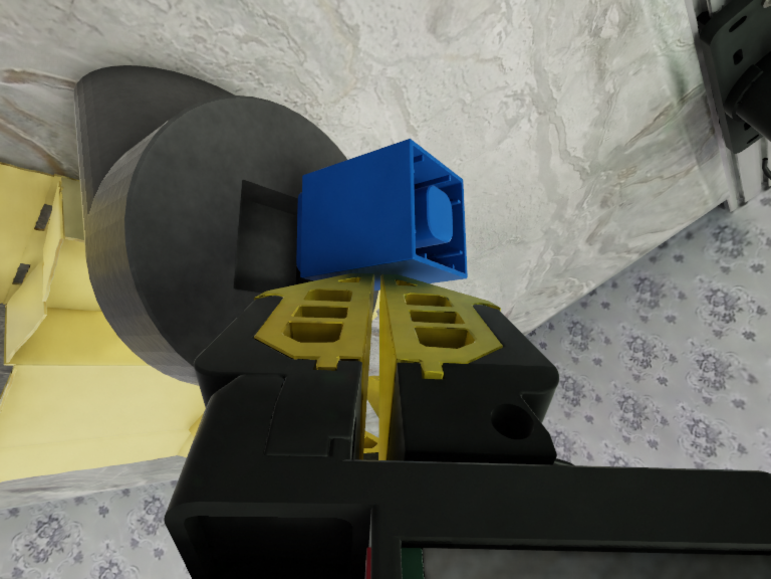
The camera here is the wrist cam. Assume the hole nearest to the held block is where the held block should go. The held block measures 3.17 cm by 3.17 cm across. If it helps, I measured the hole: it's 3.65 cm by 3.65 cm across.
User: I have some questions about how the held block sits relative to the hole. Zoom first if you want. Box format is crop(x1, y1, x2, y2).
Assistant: crop(200, 90, 530, 420)
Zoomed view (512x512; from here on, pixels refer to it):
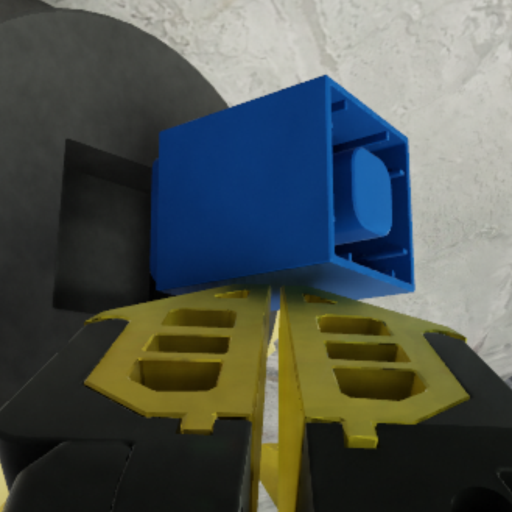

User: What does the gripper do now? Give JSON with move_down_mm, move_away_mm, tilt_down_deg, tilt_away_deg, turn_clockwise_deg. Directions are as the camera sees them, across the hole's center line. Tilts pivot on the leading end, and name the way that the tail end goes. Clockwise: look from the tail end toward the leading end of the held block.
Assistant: {"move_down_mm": -1.7, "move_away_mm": -2.3, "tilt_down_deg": 0, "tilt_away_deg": -7, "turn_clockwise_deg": 1}

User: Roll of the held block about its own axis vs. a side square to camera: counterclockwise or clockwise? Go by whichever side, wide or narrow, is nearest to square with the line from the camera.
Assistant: clockwise

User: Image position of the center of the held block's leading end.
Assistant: (194, 232)

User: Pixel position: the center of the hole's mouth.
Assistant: (131, 239)

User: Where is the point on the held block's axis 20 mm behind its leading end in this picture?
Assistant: (271, 215)

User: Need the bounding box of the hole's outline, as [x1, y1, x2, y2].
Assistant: [52, 137, 196, 328]

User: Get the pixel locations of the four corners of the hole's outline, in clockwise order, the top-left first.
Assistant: (65, 137), (196, 183), (189, 328), (52, 308)

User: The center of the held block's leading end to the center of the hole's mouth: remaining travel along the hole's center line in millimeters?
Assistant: 19 mm

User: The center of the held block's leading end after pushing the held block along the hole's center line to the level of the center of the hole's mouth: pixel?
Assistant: (141, 244)

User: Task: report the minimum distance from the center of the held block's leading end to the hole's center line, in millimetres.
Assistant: 3
